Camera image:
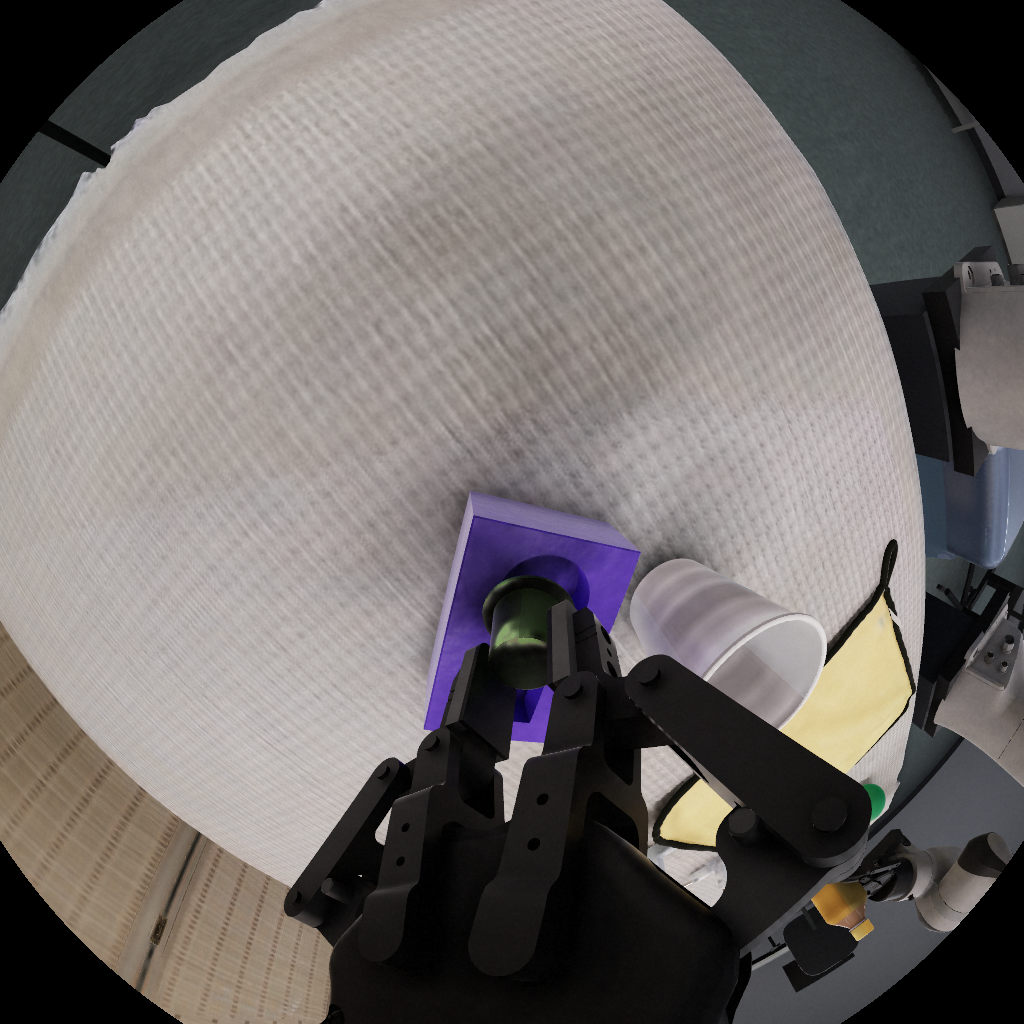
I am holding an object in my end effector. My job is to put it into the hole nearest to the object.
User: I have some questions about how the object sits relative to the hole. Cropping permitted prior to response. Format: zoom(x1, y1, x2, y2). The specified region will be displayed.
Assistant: zoom(430, 510, 640, 720)
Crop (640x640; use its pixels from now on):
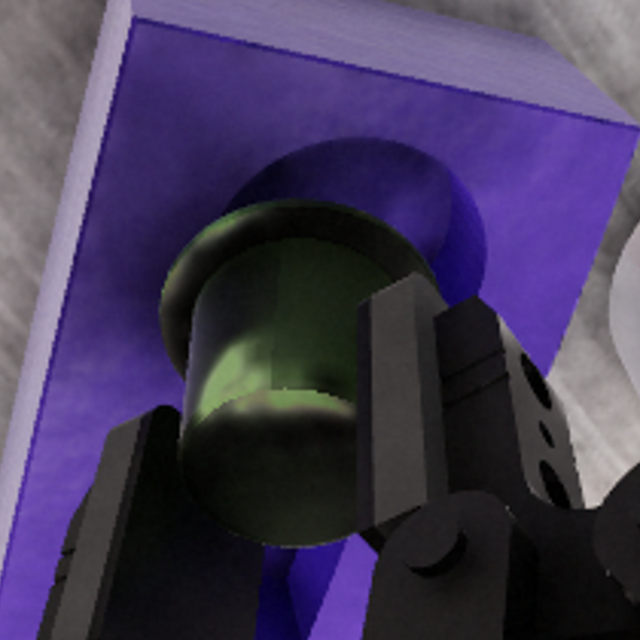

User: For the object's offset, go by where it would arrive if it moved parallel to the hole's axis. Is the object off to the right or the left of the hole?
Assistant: It's off to the left.

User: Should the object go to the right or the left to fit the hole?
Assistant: It should go to the right.

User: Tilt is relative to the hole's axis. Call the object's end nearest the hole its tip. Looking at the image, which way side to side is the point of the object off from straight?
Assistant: Right

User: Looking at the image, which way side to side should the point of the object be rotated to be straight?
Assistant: Left

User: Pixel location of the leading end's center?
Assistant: (301, 318)

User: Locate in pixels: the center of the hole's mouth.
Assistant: (347, 271)

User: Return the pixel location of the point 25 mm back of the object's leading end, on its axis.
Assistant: (292, 453)

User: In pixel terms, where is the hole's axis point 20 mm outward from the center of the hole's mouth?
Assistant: (381, 351)

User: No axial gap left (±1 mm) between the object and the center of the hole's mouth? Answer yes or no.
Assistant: no

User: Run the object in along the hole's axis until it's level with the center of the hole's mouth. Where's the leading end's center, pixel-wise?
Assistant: (291, 287)
